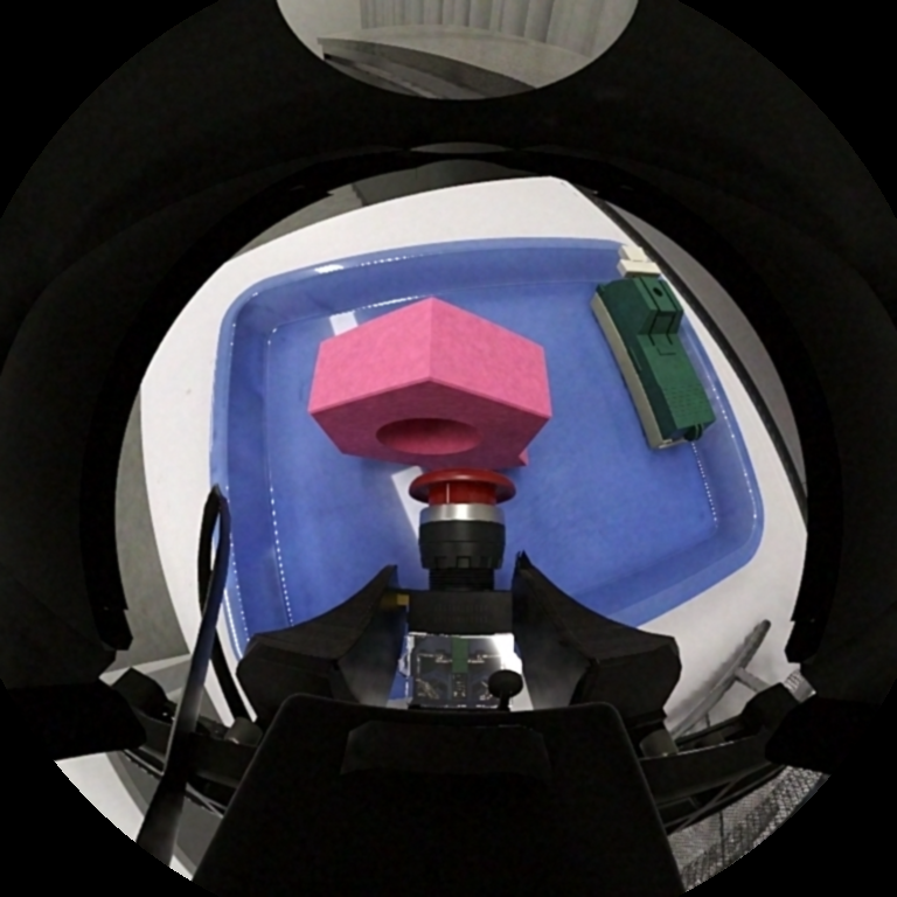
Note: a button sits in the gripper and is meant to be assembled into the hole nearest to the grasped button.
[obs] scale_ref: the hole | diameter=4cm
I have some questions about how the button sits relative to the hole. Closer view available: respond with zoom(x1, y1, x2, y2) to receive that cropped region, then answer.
zoom(250, 350, 700, 800)
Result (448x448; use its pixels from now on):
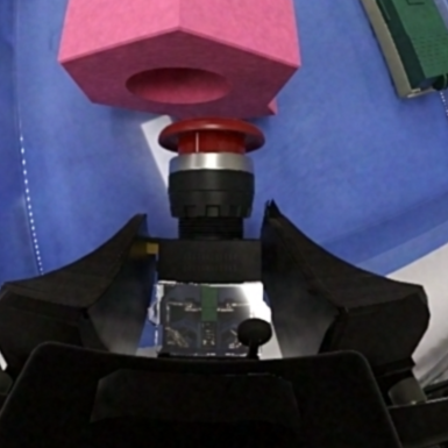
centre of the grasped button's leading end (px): [211, 127]
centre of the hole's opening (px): [178, 87]
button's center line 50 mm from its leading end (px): [210, 273]
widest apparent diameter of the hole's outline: 107 px
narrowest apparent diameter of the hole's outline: 36 px
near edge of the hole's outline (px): [176, 67]
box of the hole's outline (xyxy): [125, 67, 232, 103]
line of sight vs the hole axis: 71°
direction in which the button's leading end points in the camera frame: [0.02, -0.92, 0.39]
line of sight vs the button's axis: 72°
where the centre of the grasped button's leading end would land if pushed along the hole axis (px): [211, 85]
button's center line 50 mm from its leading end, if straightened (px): [211, 271]
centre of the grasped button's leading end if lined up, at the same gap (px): [178, 129]
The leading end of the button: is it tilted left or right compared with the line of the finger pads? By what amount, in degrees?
left, 1°
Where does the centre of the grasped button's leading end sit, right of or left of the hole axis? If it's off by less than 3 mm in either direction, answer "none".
right
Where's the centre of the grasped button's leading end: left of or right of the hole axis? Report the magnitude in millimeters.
right, 12 mm
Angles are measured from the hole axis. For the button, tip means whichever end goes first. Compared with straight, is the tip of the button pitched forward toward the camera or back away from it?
The tip is pitched back away from the camera.
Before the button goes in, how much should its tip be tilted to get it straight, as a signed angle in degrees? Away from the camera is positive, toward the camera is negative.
-5°
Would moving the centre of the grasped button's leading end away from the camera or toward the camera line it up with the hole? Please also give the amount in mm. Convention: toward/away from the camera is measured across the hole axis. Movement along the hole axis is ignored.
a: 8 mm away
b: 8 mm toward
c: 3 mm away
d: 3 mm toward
c
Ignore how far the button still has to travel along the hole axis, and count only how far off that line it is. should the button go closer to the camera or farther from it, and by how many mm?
farther from the camera, 3 mm
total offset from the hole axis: 12 mm
